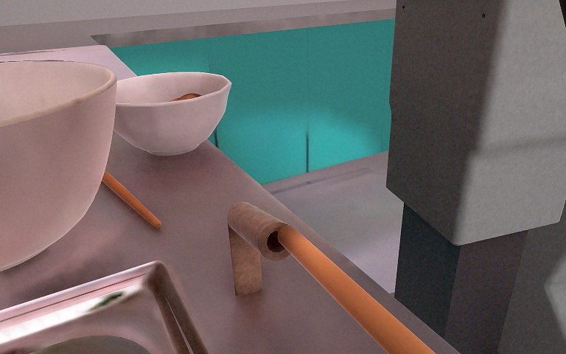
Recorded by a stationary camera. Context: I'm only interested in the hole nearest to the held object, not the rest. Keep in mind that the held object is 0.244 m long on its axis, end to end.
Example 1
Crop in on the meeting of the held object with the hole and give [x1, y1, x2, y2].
[240, 190, 340, 290]
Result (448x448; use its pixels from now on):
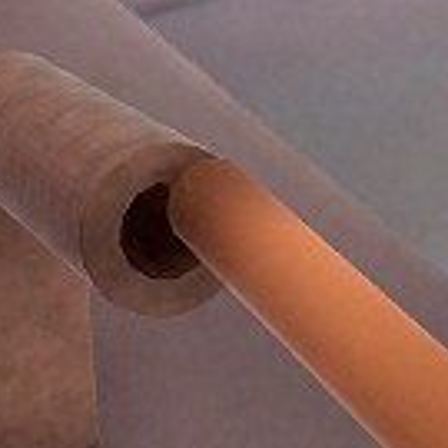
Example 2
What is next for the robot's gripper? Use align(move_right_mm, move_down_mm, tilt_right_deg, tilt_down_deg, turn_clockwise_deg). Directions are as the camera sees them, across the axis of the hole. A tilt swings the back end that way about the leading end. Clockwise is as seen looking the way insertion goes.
align(-2.5, 2.9, -3, -10, 0)
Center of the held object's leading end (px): (203, 195)
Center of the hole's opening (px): (167, 230)
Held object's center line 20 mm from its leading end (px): (322, 308)
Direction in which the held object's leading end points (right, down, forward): [-0.40, -0.27, 0.88]
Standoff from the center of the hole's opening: 1.3 mm
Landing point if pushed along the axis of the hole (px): (197, 191)
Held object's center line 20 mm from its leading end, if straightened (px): (309, 260)
